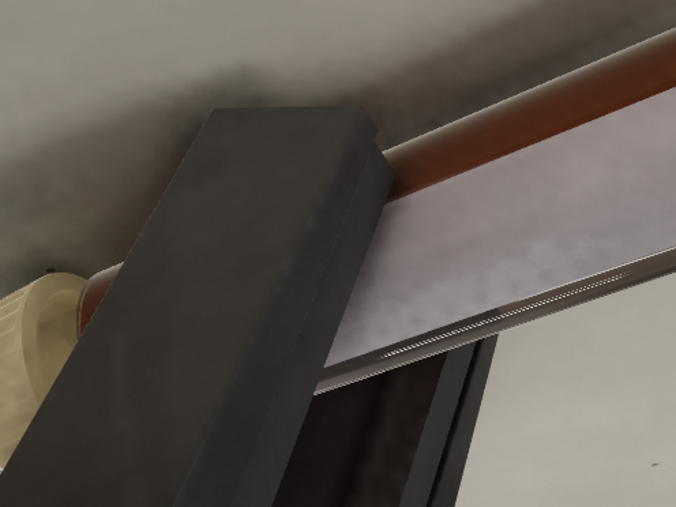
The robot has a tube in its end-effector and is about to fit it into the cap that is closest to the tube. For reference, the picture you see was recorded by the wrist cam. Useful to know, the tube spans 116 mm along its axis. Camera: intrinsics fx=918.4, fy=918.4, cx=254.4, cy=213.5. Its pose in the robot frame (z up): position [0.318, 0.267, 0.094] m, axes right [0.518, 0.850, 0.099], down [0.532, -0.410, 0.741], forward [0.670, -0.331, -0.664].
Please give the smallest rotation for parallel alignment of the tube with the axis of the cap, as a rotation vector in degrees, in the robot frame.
[-4, 0, 2]

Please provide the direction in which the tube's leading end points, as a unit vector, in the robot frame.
[-0.03, -1.00, -0.04]

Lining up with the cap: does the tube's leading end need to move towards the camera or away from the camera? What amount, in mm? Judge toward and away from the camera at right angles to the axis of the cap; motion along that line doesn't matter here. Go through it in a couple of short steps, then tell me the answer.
Leading end at (133, 357), cap at (99, 374)
Gap along the axis ≈ 6.8 mm
Pushed straight in, it lands at (97, 374)
Its miss has a component of 1.6 px towards the camera
Scale that way ≈ 3.51 px/mm
Offset = 1.6 / 3.51 = 0.5 mm
=> Away, 0.5 mm

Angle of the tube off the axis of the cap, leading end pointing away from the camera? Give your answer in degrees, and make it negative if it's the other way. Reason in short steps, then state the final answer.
Leading end at (133, 357)
50 mm back along its center line: (448, 239)
If it were straight, that would be at (438, 214)
The difference has a component of 1.1 px towards the camera
At about 1.12 px/mm, that's 1.1 / 1.12 = 1.0 mm
Its back end leans asin(1.0 / 50) = 1° that way, so its leading end points away from the camera
=> 1

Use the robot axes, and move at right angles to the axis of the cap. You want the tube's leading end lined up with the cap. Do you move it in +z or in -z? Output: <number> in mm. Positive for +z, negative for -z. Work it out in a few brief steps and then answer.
Move down in the image ≈ 0.1 mm, along [0.64, 0.02, 0.77]
Move away from the camera ≈ 0.4 mm, along [0.77, -0.01, -0.64]
z: 0.1 × 0.77 + 0.4 × -0.64 = -0.2 mm
=> -0.2

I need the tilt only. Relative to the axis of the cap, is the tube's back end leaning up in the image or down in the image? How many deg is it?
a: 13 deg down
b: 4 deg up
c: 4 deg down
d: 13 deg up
c

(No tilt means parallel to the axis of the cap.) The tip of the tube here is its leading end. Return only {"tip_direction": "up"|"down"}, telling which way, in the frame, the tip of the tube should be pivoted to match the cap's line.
{"tip_direction": "down"}
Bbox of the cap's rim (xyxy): [36, 290, 152, 465]
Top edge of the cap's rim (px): (61, 290)
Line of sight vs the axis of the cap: 59 deg
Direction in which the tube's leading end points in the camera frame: [-0.87, 0.36, 0.34]
